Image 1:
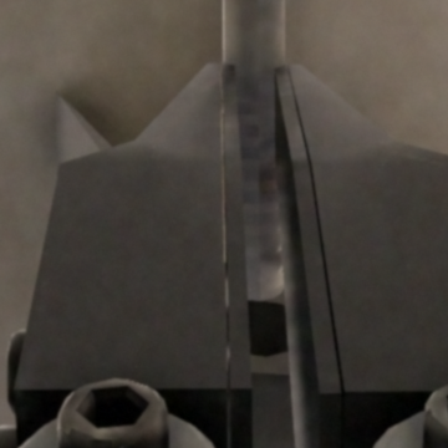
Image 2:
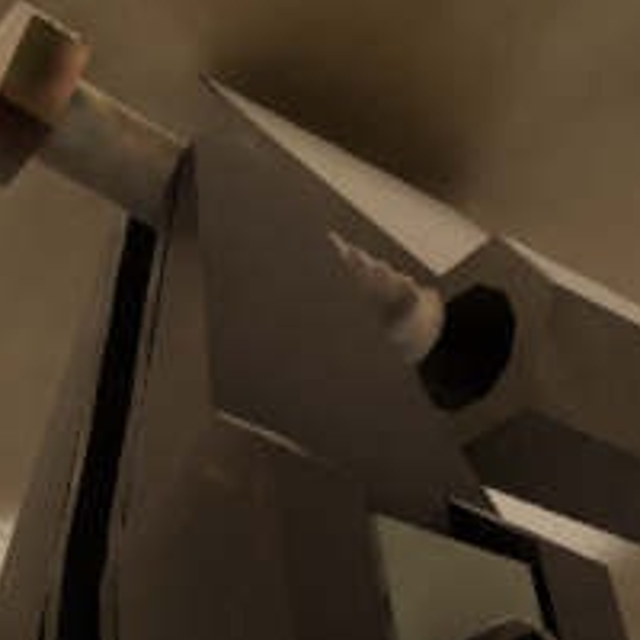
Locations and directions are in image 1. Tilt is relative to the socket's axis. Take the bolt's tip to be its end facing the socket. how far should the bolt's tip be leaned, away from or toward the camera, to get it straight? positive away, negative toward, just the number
+8°

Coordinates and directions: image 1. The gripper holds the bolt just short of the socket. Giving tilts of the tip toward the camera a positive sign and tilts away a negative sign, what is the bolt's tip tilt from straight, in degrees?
+8°

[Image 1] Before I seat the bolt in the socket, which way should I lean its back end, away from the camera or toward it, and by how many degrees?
Toward the camera, by 8 degrees.
